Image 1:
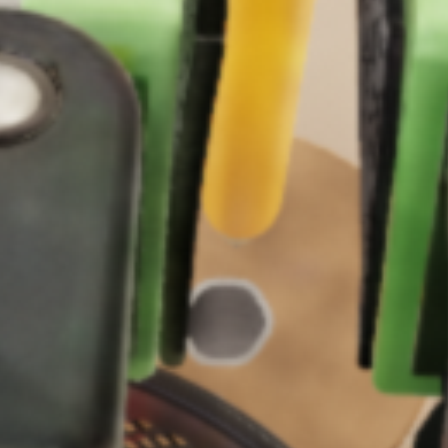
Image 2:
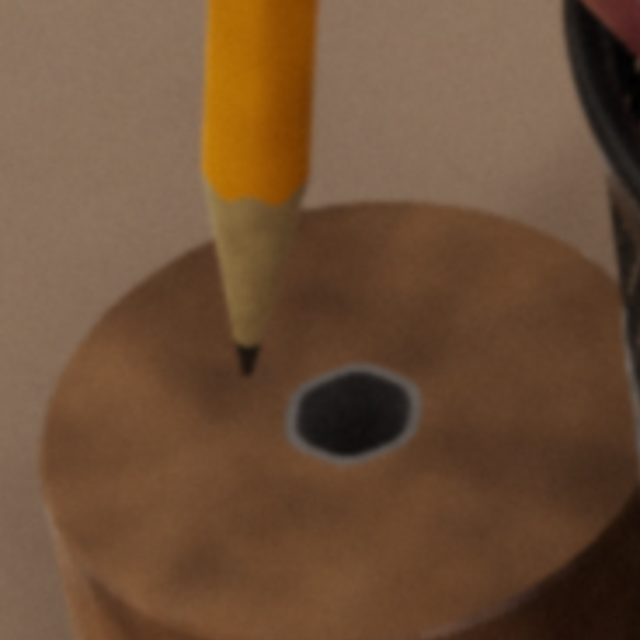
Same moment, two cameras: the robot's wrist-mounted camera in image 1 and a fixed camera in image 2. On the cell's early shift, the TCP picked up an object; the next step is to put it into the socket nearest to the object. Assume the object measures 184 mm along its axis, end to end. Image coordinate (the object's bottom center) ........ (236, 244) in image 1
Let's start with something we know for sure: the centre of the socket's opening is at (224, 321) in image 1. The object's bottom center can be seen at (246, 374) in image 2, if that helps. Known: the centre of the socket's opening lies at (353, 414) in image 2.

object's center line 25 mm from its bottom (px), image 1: (243, 183)
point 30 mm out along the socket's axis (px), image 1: (216, 203)
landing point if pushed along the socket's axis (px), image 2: (252, 406)
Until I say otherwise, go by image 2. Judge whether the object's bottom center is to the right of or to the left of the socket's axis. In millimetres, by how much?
7 mm left
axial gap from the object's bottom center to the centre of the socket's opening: 3 mm
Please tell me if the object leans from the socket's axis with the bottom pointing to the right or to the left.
left
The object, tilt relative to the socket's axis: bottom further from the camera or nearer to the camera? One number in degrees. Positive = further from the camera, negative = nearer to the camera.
-1
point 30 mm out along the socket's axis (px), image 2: (296, 84)
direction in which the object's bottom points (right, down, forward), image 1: [-0.12, 0.40, 0.91]
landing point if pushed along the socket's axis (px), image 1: (237, 256)
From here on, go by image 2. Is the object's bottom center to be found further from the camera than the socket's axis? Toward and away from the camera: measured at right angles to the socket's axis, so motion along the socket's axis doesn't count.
yes
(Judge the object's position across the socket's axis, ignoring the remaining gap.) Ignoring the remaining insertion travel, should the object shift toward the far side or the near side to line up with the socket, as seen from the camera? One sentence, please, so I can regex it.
It should shift toward the near side.
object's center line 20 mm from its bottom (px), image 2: (256, 147)
